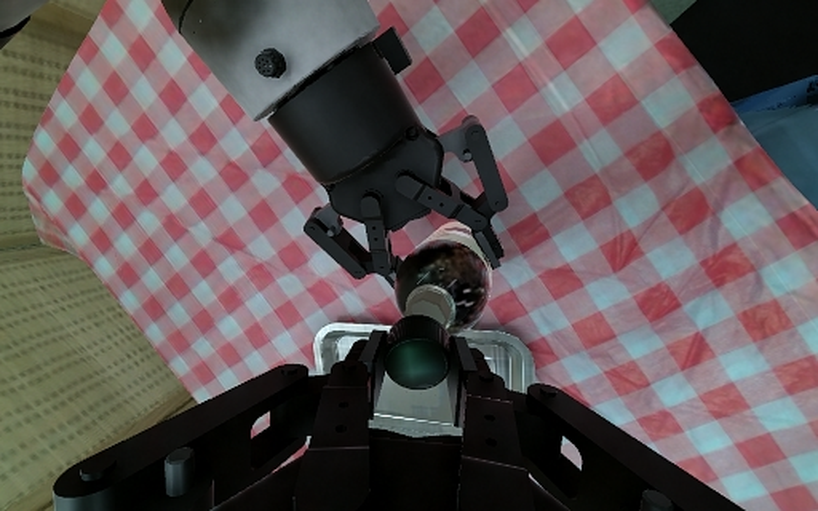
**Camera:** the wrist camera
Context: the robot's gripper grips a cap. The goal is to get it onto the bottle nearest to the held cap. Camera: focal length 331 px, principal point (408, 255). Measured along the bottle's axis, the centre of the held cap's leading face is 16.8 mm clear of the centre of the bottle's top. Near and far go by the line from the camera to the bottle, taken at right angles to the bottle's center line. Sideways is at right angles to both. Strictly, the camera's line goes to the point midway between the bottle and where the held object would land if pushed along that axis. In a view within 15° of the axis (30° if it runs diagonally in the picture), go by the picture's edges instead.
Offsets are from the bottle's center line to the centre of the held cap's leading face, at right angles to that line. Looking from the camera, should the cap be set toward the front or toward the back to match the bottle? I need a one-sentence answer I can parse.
It should be set toward the front.

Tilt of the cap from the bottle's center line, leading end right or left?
Left

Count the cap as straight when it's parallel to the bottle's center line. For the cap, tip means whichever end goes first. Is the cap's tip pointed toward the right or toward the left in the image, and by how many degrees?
Toward the left, 14°

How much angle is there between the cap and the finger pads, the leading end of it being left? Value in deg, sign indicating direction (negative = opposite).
0
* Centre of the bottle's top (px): (424, 319)
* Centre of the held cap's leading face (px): (418, 341)
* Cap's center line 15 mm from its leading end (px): (417, 362)
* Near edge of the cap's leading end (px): (430, 316)
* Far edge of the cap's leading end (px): (406, 363)
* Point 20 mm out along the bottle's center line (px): (416, 337)
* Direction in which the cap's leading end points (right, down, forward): [0.06, -0.37, 0.93]
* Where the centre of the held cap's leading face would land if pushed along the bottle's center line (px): (425, 326)
